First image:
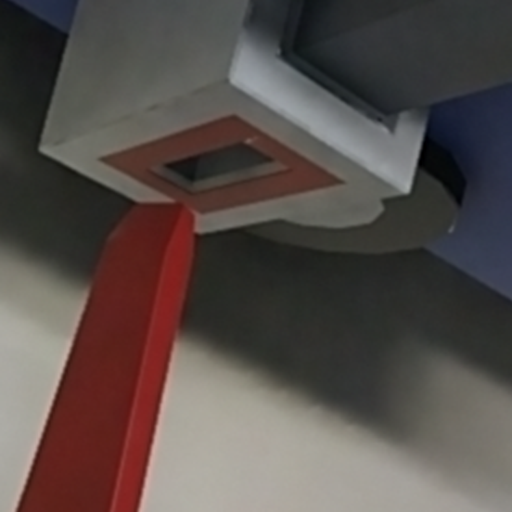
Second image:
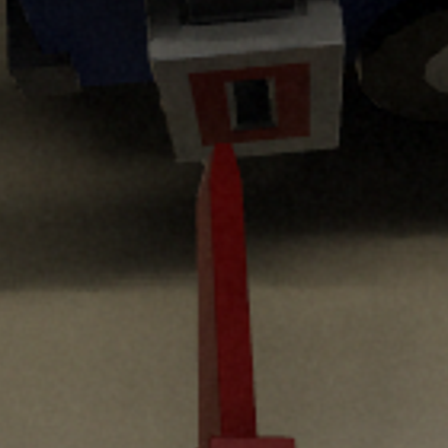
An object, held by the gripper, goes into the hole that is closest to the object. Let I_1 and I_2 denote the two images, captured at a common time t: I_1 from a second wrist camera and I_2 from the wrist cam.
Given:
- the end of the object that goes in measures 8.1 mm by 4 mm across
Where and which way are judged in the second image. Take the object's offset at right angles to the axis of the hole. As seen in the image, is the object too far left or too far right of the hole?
Too far left

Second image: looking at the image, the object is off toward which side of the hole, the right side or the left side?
the left side

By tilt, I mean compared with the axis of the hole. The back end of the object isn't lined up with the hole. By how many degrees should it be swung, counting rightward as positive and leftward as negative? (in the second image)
+3.4°

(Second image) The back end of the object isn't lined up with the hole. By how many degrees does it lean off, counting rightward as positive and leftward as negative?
-3.4°

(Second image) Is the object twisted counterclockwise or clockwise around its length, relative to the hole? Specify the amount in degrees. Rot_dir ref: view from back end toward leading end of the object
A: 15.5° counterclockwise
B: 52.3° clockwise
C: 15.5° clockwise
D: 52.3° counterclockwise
C

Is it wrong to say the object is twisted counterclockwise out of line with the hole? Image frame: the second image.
Yes

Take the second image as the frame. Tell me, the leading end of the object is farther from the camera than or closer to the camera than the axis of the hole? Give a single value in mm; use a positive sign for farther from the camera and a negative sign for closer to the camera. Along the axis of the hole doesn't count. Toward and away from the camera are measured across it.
-0.1

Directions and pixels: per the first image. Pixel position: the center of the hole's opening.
[216, 169]

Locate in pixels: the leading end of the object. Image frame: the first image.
[164, 207]

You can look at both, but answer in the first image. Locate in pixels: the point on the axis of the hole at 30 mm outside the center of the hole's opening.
[132, 475]

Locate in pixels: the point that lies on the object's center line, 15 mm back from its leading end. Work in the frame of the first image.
[113, 360]

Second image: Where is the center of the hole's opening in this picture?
[252, 105]

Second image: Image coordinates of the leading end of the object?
[218, 151]

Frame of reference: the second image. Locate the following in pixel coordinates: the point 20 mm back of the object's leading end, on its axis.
[220, 310]

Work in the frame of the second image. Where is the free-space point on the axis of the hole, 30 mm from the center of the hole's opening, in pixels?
[273, 341]

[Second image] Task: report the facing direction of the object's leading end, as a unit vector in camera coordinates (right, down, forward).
[-0.04, -0.95, 0.32]

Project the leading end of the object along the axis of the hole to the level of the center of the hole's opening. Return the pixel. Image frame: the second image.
[215, 108]

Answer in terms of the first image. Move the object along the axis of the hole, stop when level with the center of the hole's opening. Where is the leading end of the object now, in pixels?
[181, 147]

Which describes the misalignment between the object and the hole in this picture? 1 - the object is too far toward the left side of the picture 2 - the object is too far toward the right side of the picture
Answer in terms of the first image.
1
